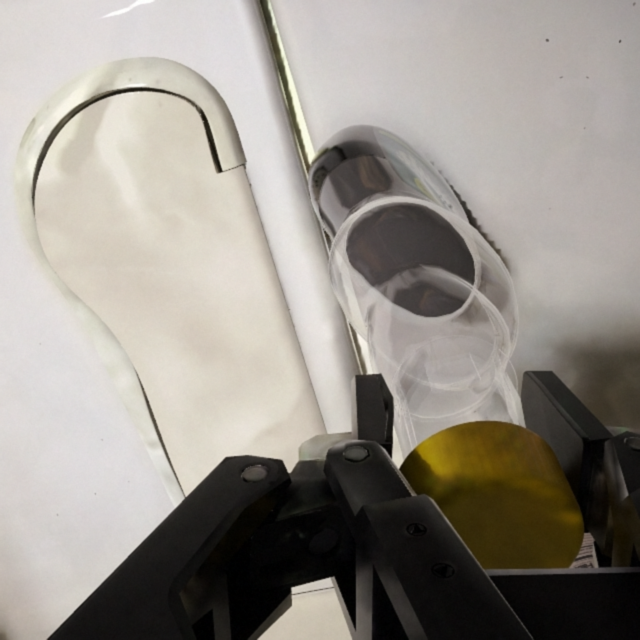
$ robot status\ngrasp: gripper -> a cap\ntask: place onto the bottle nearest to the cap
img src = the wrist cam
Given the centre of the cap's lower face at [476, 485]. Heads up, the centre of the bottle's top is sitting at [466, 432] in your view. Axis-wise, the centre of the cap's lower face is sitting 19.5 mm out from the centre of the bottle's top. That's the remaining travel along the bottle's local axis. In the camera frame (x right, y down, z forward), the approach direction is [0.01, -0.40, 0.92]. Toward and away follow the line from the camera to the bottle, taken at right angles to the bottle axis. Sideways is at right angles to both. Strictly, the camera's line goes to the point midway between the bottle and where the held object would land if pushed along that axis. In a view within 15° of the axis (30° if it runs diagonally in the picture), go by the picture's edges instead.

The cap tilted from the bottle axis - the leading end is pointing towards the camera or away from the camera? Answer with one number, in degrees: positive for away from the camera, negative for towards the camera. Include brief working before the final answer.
Leading end at [476, 485]
10 mm back along its center line: [487, 520]
If it were straight, that would be at [486, 517]
The difference has a component of 3.8 px away from the camera
At about 4.02 px/mm, that's 3.8 / 4.02 = 0.9 mm
Its rear end leans asin(0.9 / 10) = 5° that way, so its leading end points towards the camera
Final answer: -5
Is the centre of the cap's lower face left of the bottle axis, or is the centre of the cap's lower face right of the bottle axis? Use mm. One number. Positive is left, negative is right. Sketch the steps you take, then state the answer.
Leading end at [476, 485], bottle at [466, 432]
Gap along the axis ≈ 19.5 mm
Pushed straight on, it lands at [459, 433]
Its miss has a component of 7.7 px left
Scale that way ≈ 4.27 px/mm
Offset = 7.7 / 4.27 = 1.8 mm
Final answer: 1.8
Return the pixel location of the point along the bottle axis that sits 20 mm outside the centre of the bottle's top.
[485, 485]
